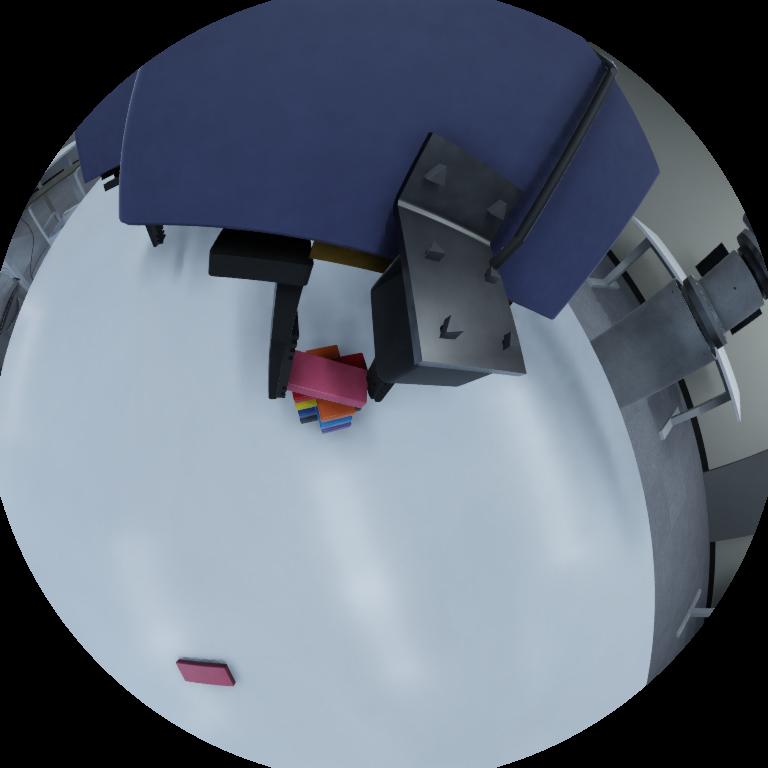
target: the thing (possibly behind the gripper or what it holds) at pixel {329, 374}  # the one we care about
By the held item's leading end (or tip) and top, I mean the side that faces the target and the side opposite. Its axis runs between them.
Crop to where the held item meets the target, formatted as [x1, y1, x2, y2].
[230, 300, 410, 480]
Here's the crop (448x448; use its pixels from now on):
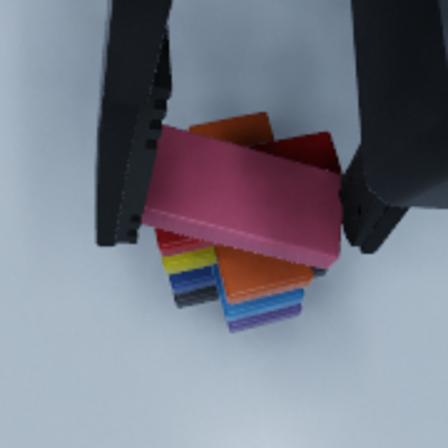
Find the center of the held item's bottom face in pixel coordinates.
[232, 203]
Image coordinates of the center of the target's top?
[247, 185]
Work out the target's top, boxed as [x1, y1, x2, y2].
[141, 127, 355, 250]
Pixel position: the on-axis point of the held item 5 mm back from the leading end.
[239, 192]
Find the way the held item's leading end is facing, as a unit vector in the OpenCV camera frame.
[-0.43, 0.43, 0.79]
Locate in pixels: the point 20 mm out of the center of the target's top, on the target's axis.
[250, 142]
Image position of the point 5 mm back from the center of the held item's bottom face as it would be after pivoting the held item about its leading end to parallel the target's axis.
[232, 193]
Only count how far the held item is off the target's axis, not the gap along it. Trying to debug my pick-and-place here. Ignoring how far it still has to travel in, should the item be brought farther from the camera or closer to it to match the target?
Farther
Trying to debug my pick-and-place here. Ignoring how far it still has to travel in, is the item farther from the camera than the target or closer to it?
Closer
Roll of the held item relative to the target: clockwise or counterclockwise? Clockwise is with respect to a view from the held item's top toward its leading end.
Clockwise
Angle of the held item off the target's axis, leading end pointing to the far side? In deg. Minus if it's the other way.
-5
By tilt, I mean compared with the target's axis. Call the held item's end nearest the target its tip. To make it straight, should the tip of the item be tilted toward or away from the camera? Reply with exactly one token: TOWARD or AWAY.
AWAY
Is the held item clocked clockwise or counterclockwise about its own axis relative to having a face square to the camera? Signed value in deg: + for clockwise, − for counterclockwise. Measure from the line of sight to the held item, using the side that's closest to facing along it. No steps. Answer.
-18
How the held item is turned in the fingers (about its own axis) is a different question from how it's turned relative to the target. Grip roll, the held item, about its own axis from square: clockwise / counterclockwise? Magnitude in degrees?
13 degrees clockwise
